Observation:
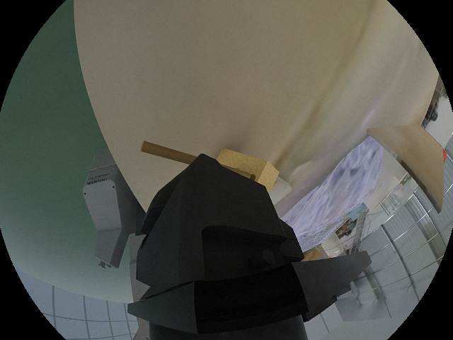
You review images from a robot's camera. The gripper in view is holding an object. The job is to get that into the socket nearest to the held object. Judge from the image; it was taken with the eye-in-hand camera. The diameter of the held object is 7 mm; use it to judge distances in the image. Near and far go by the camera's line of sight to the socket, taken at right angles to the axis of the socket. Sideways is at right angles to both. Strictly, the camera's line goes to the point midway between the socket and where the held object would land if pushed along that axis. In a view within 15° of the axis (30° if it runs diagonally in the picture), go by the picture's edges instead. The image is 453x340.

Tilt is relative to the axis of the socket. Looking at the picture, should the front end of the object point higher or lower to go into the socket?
lower
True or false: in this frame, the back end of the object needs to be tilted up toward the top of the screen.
True
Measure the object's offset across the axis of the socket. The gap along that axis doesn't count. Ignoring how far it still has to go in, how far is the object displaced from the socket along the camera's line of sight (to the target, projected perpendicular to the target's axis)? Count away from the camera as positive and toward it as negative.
+2.4 mm
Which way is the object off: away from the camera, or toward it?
away
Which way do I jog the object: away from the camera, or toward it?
toward
